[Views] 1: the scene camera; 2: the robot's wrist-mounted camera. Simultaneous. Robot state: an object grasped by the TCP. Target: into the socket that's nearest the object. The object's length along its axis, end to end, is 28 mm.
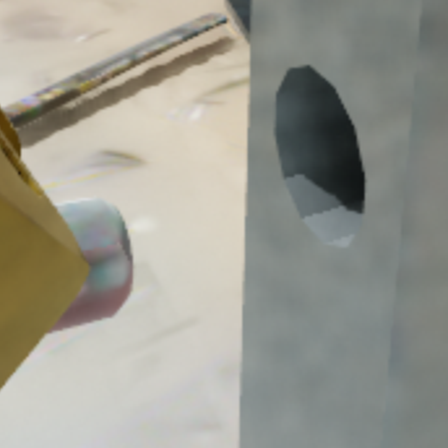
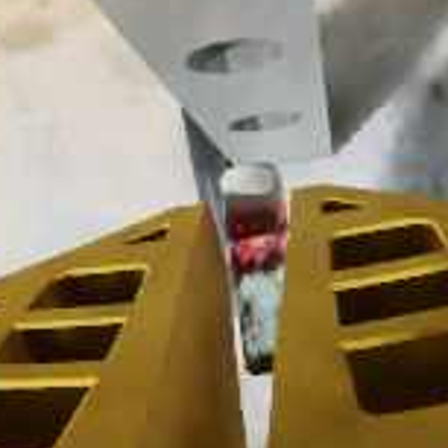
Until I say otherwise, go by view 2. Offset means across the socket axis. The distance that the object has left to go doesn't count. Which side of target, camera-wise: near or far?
Far.
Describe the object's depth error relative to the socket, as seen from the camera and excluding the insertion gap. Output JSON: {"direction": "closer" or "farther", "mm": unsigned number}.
{"direction": "farther", "mm": 4}
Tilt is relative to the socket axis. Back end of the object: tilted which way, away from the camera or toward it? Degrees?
Toward the camera, 5°
